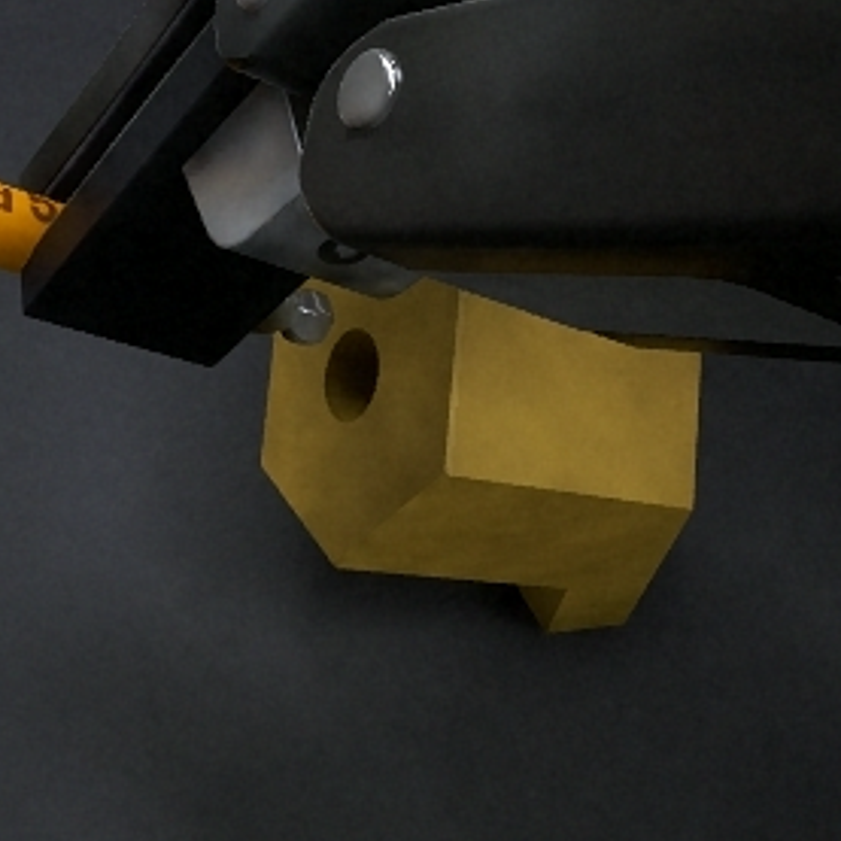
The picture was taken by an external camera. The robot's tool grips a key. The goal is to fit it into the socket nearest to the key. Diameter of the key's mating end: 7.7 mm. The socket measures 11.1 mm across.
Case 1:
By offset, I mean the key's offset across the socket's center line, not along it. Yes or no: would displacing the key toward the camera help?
No
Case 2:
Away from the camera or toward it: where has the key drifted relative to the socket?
Toward it
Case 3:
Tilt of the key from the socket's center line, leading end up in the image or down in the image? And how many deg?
4° down
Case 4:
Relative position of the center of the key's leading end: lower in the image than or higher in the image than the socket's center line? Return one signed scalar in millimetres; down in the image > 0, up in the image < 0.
-5.3
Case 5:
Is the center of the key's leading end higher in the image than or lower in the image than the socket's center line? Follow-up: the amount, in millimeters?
5.3 mm higher
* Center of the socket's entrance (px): [350, 375]
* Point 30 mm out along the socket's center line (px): [112, 332]
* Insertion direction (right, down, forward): [0.87, 0.17, 0.47]
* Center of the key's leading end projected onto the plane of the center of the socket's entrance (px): [376, 333]
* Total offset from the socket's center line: 6.4 mm
